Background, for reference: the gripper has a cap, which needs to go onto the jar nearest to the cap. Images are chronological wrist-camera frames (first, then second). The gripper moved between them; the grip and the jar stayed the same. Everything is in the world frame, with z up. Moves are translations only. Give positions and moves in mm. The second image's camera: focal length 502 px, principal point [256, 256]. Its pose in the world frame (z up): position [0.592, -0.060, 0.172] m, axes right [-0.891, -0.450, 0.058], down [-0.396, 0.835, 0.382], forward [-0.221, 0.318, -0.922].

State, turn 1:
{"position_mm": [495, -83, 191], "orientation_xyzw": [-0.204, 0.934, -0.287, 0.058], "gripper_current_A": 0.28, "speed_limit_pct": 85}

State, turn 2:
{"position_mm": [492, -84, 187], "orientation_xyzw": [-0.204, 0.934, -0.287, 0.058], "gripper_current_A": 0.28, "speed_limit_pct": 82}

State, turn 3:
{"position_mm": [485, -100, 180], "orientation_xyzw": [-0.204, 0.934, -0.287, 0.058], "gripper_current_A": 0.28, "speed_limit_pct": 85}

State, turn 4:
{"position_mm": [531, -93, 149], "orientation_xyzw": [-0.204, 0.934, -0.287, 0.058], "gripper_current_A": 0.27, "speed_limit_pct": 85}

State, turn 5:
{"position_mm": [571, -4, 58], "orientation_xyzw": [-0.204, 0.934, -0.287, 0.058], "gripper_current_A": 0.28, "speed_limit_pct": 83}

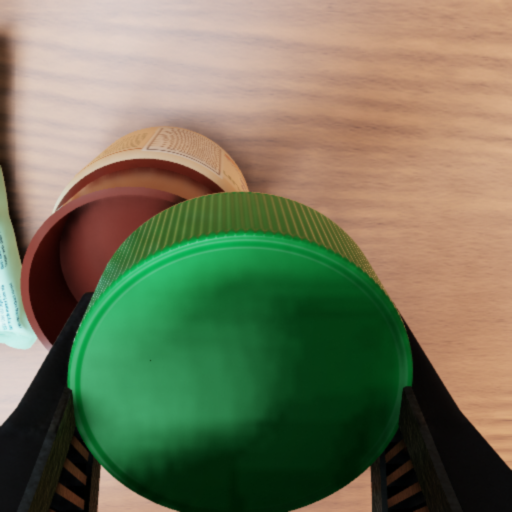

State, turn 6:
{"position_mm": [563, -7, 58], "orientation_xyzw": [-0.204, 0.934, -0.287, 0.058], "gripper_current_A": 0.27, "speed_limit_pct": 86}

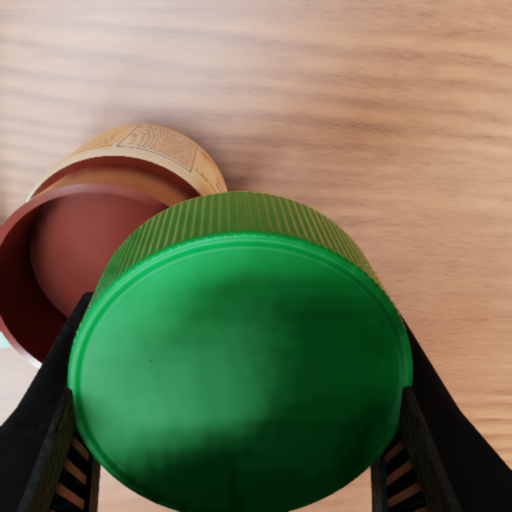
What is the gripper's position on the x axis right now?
563

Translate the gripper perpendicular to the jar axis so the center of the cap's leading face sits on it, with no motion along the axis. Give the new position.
[595, 5, 58]

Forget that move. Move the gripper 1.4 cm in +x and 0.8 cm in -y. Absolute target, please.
[577, -15, 58]

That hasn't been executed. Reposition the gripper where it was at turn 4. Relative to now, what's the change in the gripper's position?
[-32, -86, 91]
